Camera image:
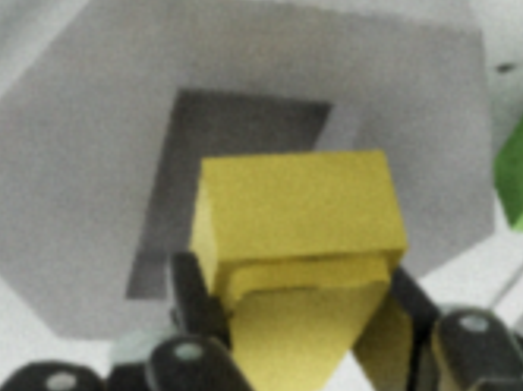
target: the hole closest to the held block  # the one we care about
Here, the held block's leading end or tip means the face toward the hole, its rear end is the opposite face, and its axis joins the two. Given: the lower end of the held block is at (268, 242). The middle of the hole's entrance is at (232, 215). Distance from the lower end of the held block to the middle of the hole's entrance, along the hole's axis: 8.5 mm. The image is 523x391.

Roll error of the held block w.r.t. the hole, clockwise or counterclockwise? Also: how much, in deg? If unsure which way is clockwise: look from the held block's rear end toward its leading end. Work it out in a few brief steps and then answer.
Across its leading end, its midline runs from (189, 248) to (343, 237)
Matched to the hole, that would run from (191, 242) to (340, 243)
So it's rolled about 8° counterclockwise
Answer: Counterclockwise, 8°
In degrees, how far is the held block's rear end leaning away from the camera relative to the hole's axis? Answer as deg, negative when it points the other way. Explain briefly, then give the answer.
If it were straight, the held block would be seen about 54° from end-on
It's seen about 63° from end-on
Its rear end leans 63 - 54 = 9° away from the camera, so its leading end points towards the camera
Answer: 9
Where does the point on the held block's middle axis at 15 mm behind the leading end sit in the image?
(279, 310)
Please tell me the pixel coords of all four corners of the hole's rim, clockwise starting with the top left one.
(177, 86), (369, 107), (270, 306), (124, 298)
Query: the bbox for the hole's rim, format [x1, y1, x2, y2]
[124, 86, 369, 306]
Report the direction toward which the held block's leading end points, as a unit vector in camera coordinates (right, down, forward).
[-0.09, -0.88, 0.48]
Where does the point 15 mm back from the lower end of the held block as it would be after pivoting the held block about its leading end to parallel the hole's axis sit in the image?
(277, 305)
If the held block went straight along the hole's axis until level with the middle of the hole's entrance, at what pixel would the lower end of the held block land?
(263, 210)
